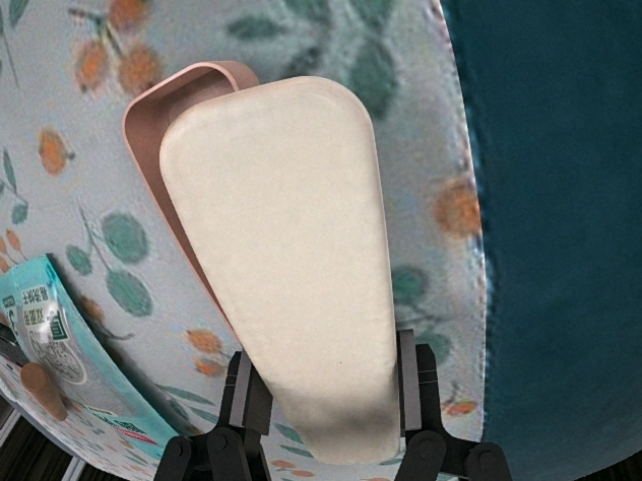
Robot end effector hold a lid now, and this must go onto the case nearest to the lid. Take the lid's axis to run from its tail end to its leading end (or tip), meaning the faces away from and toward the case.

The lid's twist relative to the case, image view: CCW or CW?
CW
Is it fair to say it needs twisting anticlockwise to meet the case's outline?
Yes
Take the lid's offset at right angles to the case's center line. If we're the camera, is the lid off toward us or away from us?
away from us
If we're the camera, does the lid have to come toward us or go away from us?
toward us
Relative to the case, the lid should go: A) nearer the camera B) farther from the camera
A
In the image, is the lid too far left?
No
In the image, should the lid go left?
Yes
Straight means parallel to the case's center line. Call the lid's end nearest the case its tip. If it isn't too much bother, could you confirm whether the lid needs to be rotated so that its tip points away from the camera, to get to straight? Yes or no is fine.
Yes
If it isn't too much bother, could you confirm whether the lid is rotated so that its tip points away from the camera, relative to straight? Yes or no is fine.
No
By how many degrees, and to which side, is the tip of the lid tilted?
4° to the left
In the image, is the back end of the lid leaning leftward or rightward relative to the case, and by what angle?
Rightward, 4°
